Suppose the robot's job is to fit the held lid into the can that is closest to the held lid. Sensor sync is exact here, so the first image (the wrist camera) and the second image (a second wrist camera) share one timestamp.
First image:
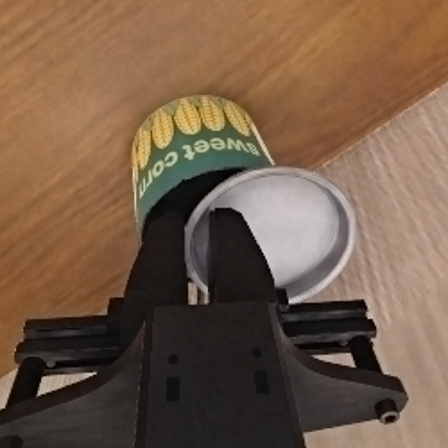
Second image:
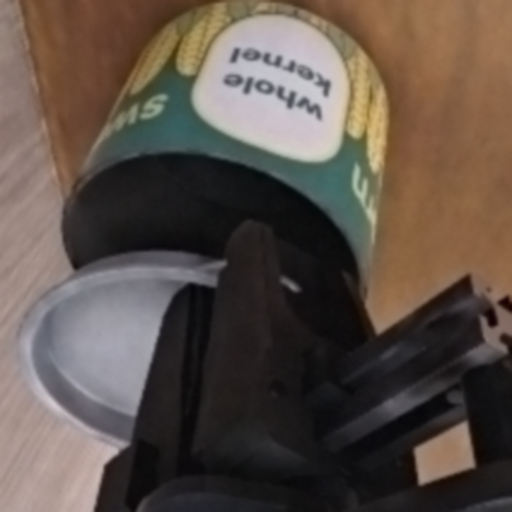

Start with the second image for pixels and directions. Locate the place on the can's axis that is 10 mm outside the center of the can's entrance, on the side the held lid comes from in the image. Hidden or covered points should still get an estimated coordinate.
[194, 302]

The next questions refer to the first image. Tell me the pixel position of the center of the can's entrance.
[218, 228]

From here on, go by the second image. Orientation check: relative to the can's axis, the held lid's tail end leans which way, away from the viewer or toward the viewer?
toward

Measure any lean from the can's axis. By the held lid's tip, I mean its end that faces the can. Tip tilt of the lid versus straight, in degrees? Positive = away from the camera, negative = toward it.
+5°

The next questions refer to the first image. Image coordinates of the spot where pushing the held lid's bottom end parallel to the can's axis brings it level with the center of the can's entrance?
[260, 212]

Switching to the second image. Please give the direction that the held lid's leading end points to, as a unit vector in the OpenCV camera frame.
[0.16, -0.66, 0.74]

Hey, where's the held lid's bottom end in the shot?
[173, 344]

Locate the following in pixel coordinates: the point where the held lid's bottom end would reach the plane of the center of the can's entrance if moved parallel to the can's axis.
[184, 312]

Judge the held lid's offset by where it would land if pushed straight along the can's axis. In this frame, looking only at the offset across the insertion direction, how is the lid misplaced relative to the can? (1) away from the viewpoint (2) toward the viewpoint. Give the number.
1

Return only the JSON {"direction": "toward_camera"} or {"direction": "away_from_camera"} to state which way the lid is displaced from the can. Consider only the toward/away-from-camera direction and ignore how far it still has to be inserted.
{"direction": "away_from_camera"}

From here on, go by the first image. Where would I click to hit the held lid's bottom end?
[267, 229]

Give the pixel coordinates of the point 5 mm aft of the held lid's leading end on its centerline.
[269, 238]

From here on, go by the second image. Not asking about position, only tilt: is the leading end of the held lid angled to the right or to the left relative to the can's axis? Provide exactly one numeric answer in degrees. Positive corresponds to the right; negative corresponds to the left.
-9

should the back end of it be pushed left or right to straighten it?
left

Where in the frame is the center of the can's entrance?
[205, 266]

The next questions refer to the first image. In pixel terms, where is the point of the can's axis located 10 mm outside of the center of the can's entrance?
[224, 247]

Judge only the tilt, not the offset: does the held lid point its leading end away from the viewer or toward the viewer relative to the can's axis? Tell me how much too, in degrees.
away, 9°

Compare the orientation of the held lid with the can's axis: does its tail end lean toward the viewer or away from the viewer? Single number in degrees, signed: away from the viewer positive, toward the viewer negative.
-9
